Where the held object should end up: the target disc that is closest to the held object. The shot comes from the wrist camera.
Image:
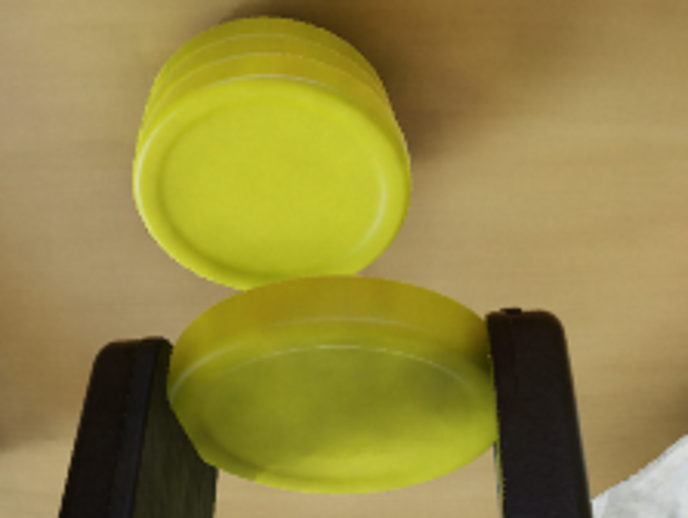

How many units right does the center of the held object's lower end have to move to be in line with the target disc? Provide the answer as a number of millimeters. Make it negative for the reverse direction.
-7.6
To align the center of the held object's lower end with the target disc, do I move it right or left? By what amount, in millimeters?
left, 7.6 mm
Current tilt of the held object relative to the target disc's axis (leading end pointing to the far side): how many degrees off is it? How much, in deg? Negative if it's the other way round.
-7
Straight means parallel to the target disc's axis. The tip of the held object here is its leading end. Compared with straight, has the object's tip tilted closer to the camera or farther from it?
Closer to the camera.
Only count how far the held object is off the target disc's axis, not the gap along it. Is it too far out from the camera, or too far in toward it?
Too far out from the camera, 2.3 mm.
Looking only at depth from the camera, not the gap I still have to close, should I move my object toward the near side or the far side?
Toward the near side.
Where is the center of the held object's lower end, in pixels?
(338, 375)
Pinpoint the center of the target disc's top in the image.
(270, 199)
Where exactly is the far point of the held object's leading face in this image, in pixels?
(330, 450)
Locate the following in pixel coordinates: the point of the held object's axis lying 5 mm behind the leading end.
(338, 421)
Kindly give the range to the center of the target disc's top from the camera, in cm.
9.2 cm
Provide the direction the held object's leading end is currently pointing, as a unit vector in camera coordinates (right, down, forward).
[0.01, -0.75, 0.66]
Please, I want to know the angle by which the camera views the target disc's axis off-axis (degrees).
39°
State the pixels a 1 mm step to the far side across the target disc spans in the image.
6.9
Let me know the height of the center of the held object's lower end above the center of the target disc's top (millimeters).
22.9 mm
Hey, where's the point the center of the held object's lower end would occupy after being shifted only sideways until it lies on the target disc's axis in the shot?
(257, 357)
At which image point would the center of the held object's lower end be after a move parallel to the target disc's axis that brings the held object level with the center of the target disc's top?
(337, 217)
